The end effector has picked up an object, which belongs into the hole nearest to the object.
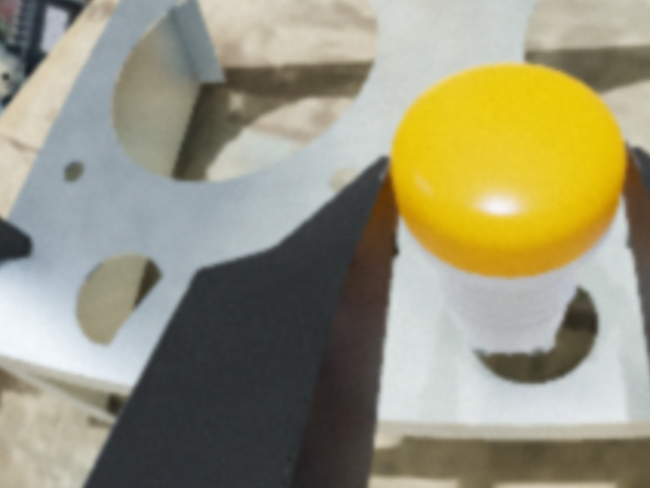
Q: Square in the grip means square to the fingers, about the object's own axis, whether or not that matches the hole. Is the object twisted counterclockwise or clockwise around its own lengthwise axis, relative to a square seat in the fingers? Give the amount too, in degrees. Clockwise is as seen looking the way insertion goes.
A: 0°
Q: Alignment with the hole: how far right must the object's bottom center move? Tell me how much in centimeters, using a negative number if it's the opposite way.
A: 0.40
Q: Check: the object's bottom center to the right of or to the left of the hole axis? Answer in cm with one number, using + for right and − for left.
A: -0.40
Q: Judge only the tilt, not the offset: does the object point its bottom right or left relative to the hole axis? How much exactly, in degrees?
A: Left, 8°
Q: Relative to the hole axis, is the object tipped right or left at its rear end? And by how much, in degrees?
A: Right, 8°
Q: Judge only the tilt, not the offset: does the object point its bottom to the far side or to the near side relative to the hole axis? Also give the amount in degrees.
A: Near side, 1°
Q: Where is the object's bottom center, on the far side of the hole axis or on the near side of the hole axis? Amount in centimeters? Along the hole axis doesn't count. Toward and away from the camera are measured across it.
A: 0.00 cm
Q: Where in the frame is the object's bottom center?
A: (508, 326)
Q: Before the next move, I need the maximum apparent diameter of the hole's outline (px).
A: 130 px
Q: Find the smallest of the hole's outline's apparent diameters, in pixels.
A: 115 px
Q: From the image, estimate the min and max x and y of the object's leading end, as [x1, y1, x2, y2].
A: [465, 295, 552, 357]
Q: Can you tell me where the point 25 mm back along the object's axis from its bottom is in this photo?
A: (508, 248)
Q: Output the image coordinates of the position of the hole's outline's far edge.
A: (516, 271)
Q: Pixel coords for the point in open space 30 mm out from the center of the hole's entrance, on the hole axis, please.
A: (511, 238)
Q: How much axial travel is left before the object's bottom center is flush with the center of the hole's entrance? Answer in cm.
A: 0.22 cm
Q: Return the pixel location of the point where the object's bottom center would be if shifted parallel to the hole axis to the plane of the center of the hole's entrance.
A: (509, 331)
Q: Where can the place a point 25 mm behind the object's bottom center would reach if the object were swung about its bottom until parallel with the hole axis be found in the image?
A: (485, 256)
